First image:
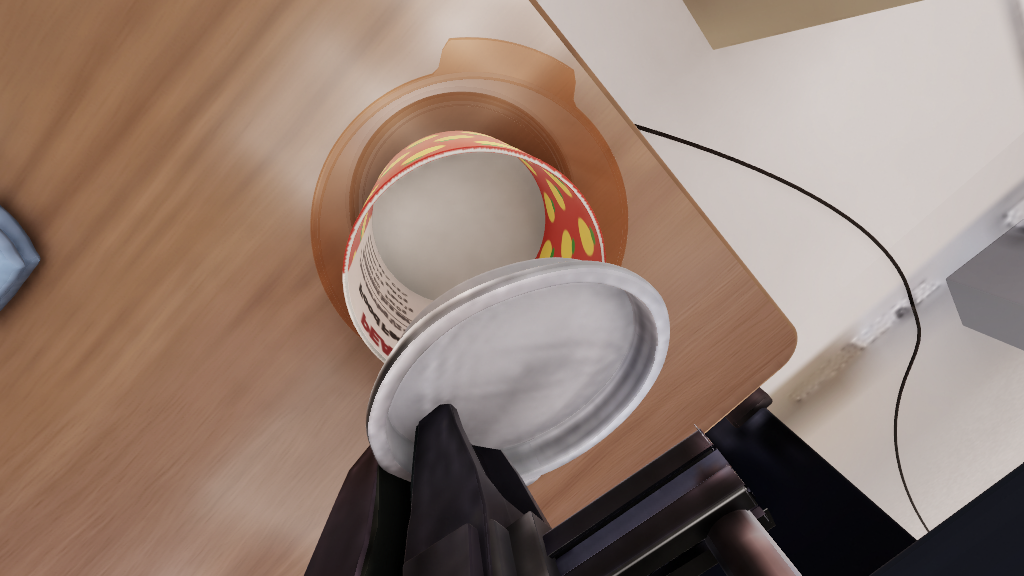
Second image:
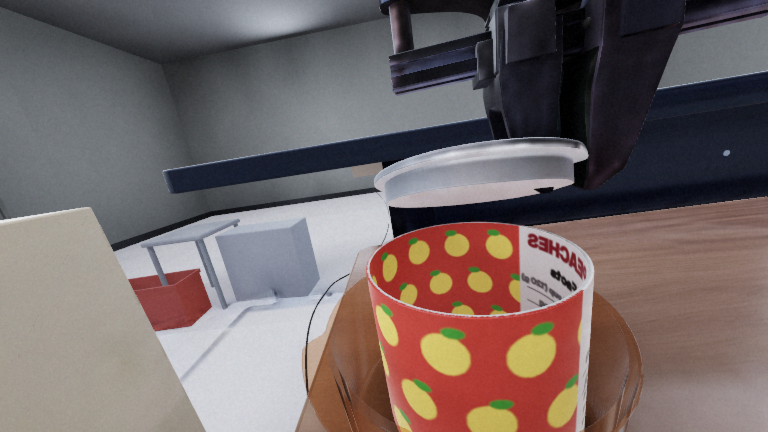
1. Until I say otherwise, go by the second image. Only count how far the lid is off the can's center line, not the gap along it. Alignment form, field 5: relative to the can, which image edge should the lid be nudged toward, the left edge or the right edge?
Left edge

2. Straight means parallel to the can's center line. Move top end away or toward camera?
toward

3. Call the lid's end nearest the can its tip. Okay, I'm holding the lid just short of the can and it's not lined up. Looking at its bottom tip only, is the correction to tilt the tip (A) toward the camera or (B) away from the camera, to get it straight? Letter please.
B

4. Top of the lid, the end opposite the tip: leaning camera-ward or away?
Away

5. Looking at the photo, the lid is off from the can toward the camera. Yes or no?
No
